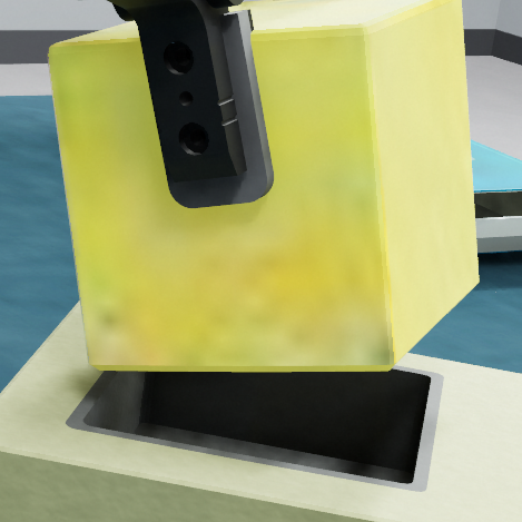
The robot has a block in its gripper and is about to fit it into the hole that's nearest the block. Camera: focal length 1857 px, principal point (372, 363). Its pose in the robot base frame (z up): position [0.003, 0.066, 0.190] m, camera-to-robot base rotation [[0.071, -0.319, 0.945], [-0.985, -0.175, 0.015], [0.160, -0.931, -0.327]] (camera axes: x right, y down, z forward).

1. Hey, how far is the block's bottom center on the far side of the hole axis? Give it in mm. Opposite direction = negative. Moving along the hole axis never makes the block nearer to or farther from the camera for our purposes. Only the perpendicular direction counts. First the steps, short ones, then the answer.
Bottom at (293, 328), hole at (270, 398)
Gap along the axis ≈ 17.9 mm
Pushed straight in, it lands at (282, 401)
Its miss has a component of 1.5 px to the near side
Scale that way ≈ 1.53 px/mm
Offset = 1.5 / 1.53 = 1.0 mm
=> -1.0
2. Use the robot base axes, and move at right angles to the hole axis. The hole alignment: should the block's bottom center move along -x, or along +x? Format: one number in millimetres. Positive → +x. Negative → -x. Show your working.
Move right ≈ -2.9 mm, along [0.07, -1.00, 0.00]
Move to the far side ≈ 1.0 mm, along [1.00, 0.07, 0.00]
x: -2.9 × 0.07 + 1.0 × 1.0 = 0.8 mm
=> 0.8
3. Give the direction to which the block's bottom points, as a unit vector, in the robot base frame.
[-0.04, -0.25, -0.97]
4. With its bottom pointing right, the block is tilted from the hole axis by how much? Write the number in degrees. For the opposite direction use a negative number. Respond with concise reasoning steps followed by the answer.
Bottom at (293, 328)
50 mm back along its center line: (270, 110)
If it were straight, that would be at (327, 114)
The difference has a component of 57.2 px left
At about 4.56 px/mm, that's 57.2 / 4.56 = 12.5 mm
Its upper end leans asin(12.5 / 50) = 14° that way, so its bottom points right
=> 14
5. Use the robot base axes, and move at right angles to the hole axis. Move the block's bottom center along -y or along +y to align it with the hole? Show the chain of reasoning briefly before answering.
Move right ≈ -2.9 mm, along [0.07, -1.00, 0.00]
Move to the far side ≈ 1.0 mm, along [1.00, 0.07, 0.00]
y: -2.9 × -1.0 + 1.0 × 0.07 = 3.0 mm
=> +y
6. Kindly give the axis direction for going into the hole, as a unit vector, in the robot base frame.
[0.00, 0.00, -1.00]
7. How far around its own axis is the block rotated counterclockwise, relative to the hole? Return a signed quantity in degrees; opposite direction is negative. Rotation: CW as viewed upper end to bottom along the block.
-13
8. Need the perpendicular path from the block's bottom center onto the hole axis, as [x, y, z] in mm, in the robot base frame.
[0.8, 3.0, 0.0]
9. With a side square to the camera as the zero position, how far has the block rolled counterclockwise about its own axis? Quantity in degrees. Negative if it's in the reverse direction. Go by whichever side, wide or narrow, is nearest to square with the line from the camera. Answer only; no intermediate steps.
-22
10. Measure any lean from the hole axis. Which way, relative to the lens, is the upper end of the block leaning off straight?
Away from the lens
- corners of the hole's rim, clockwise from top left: (150, 323), (433, 376), (412, 486), (80, 424)
